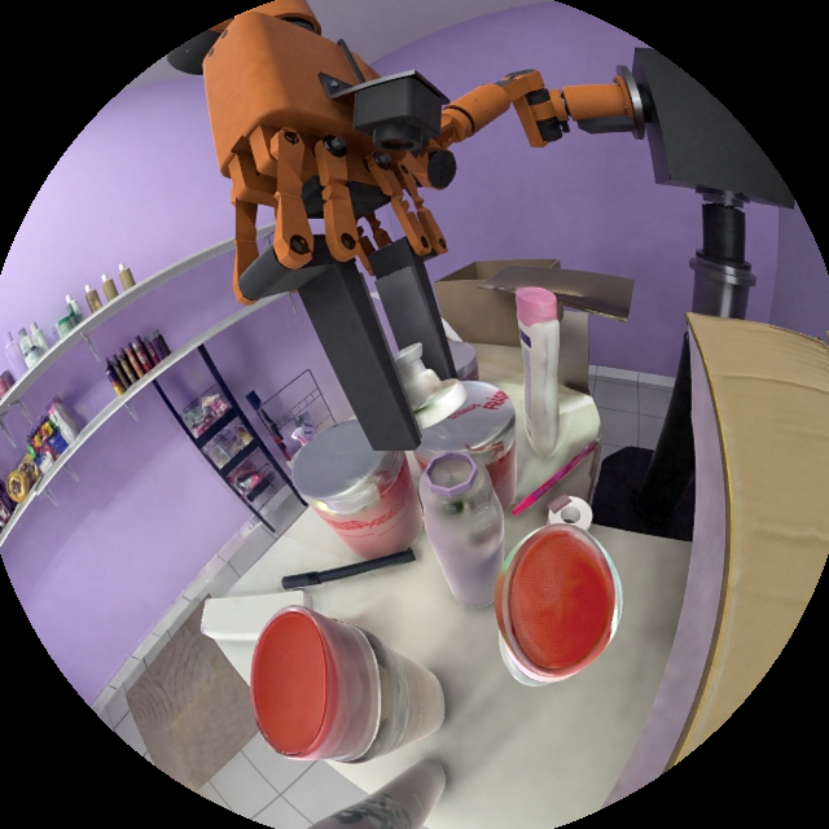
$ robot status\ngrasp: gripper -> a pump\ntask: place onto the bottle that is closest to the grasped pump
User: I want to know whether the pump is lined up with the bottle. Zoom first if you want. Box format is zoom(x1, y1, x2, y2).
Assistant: zoom(320, 320, 540, 540)
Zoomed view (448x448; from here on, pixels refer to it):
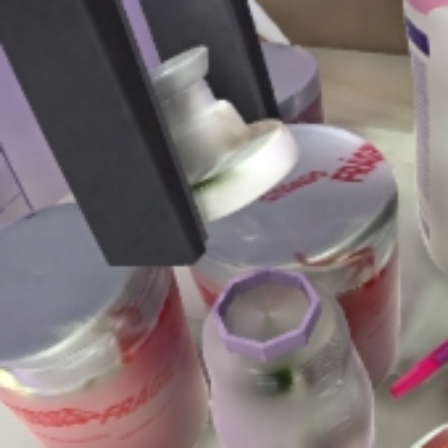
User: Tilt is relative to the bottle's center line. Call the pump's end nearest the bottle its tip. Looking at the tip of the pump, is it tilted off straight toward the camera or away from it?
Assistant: Toward
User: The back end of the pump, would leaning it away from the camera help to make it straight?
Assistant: No
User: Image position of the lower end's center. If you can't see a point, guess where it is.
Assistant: (232, 188)
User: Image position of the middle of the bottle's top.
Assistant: (264, 304)
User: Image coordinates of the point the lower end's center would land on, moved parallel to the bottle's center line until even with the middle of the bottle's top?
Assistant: (263, 304)
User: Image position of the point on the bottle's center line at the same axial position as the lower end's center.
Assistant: (233, 187)
